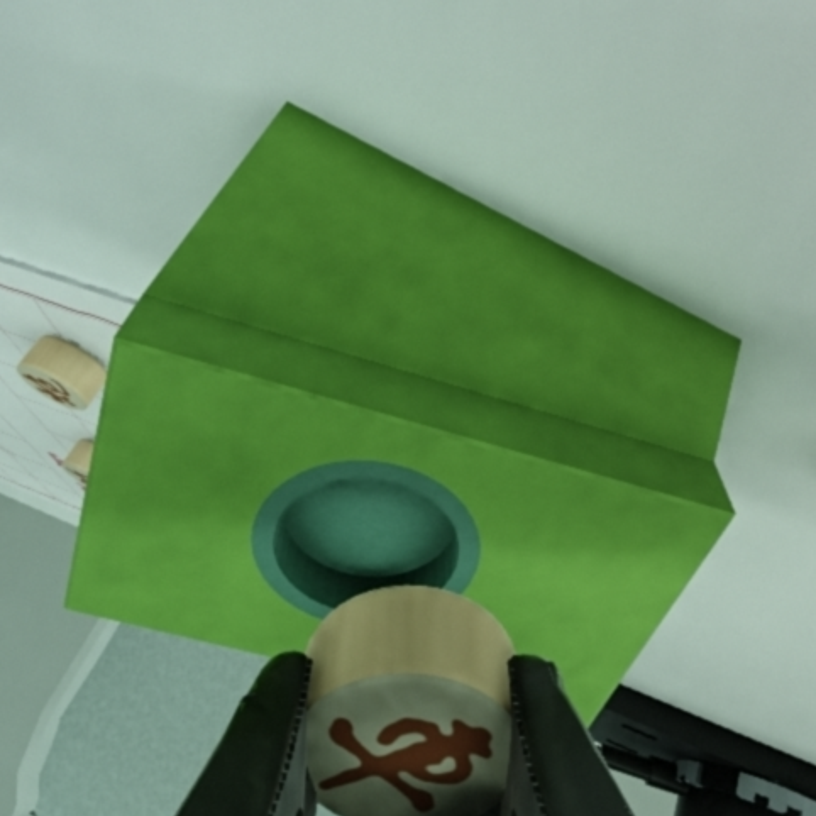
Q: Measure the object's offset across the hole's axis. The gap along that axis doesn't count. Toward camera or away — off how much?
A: 8 mm toward the camera.
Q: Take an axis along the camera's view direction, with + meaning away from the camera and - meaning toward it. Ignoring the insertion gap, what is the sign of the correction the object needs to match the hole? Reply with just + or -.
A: +
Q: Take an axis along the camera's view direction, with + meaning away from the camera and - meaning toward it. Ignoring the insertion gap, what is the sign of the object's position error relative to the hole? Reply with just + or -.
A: -
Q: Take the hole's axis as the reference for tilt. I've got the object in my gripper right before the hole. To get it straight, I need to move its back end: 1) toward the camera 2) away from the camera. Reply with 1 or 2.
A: 2
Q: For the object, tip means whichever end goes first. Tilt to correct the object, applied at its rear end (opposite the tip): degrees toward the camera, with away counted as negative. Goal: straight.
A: -4°
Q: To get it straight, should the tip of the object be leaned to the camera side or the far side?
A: Lean it 4° to the camera side.
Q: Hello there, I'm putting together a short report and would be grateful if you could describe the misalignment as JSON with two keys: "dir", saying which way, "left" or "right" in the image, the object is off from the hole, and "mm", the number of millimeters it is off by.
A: {"dir": "right", "mm": 7}
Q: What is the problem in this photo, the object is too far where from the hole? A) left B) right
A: B
